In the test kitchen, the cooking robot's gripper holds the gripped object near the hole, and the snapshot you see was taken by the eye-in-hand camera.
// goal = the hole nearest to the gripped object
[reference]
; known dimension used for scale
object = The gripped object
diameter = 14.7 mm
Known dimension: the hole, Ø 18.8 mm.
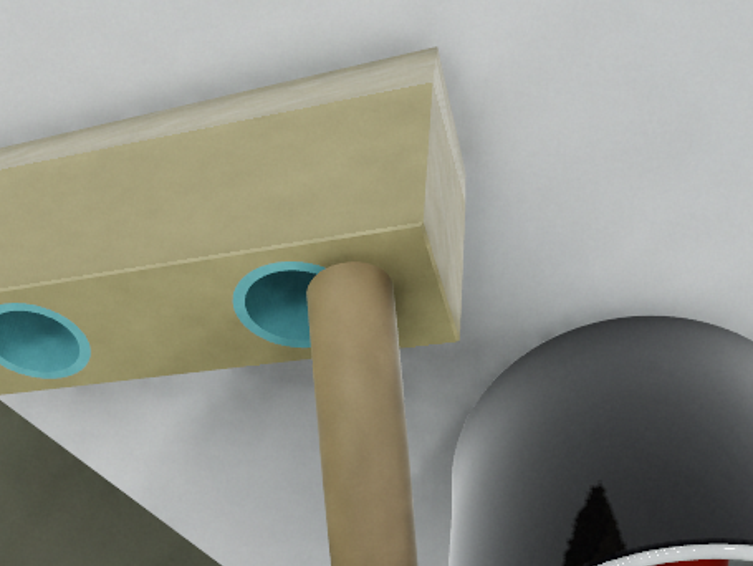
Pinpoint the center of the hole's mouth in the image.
[297, 306]
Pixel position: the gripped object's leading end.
[349, 291]
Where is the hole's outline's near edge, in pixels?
[300, 270]
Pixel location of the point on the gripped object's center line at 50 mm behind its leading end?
[372, 545]
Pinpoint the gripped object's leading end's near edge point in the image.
[354, 261]
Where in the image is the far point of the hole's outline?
[293, 339]
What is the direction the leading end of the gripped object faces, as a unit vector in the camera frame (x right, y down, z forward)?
[0.01, -0.82, 0.57]
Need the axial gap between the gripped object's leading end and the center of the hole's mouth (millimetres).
2 mm
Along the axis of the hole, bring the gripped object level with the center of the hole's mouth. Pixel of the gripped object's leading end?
[350, 283]
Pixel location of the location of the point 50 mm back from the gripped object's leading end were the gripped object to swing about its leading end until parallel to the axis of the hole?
[322, 544]
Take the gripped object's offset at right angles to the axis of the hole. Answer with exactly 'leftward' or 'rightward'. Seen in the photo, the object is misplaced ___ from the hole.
rightward
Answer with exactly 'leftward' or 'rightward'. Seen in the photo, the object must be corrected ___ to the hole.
leftward
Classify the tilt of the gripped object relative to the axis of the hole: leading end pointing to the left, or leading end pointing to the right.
left
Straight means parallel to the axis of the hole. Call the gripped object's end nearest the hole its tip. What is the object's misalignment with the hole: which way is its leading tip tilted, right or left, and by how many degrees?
Left, 8 degrees
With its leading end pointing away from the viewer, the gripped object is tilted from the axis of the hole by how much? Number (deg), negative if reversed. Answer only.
1
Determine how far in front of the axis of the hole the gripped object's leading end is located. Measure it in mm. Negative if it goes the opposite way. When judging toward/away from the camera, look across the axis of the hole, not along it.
8
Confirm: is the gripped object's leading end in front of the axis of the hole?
yes
